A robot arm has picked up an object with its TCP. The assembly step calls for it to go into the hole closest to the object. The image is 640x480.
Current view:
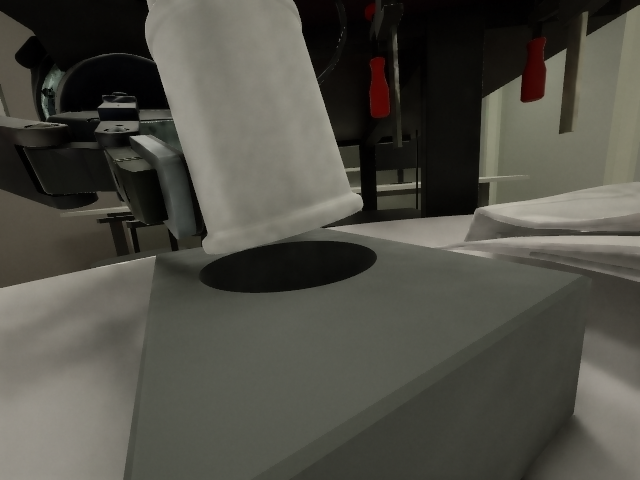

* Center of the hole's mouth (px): [290, 258]
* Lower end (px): [287, 229]
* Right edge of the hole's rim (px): [372, 249]
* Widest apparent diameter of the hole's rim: 179 px
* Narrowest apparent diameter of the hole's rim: 48 px
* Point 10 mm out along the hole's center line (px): [287, 224]
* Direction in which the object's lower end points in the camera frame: [0.27, 0.95, 0.17]
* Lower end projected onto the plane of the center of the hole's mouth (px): [290, 258]
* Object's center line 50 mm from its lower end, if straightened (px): [266, 29]
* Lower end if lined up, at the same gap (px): [287, 229]
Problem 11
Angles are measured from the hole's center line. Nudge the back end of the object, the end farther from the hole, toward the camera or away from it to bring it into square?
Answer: Toward the camera
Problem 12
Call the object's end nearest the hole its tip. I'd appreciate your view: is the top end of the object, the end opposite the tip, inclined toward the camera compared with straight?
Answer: No
